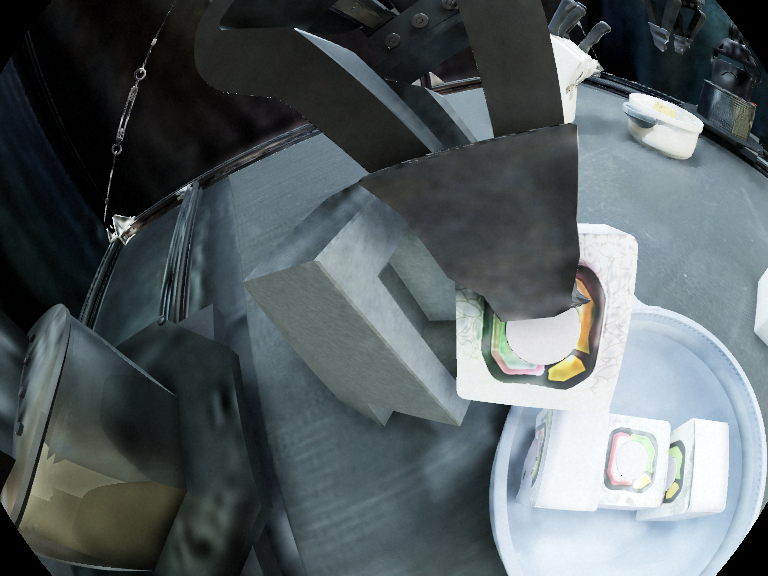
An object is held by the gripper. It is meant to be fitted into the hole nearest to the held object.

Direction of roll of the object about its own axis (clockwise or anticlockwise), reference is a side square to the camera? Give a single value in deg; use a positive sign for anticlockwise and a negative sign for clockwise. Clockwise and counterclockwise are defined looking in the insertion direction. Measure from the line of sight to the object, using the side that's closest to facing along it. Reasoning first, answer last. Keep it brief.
Across its leading end, its midline runs from (464, 228) to (467, 374)
Square to the camera, that would run from (470, 230) to (461, 384)
So it's rolled about 20° anticlockwise
Answer: +20
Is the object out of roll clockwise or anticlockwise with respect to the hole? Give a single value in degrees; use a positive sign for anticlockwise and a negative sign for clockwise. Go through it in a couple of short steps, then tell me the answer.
Across its leading end, its midline runs from (464, 228) to (467, 374)
Matched to the hole, that would run from (455, 243) to (474, 351)
So it's rolled about 28° clockwise
Answer: -28
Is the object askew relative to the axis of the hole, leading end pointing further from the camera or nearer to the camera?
nearer
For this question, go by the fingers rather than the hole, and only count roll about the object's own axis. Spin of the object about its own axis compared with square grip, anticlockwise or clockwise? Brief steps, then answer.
Across its leading end, its midline runs from (464, 228) to (467, 374)
Square in the fingers, that would run from (462, 229) to (469, 370)
So it's rolled about 6° clockwise
Answer: clockwise
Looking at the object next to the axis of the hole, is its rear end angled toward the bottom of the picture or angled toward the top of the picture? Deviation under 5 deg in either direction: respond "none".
down
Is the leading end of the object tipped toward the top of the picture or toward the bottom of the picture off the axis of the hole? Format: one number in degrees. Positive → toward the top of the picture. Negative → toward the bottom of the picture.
+6
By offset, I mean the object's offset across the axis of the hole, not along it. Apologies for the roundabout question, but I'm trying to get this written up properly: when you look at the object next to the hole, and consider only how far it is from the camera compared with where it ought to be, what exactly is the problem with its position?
It's too far from the camera
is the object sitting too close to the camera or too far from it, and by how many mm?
too far from the camera, 0.9 mm
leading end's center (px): (467, 307)
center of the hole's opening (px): (443, 302)
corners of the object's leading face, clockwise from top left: (451, 233), (473, 224), (475, 355), (456, 397)
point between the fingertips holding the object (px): (552, 293)
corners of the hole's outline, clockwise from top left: (423, 210), (484, 318), (458, 386), (376, 277)
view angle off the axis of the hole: 56 deg
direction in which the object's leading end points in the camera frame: [-0.88, -0.03, 0.48]
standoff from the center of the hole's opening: 6.4 mm
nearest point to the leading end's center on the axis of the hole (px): (465, 301)
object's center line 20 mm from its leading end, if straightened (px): (546, 302)
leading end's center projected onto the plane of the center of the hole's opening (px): (445, 308)
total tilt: 18 deg
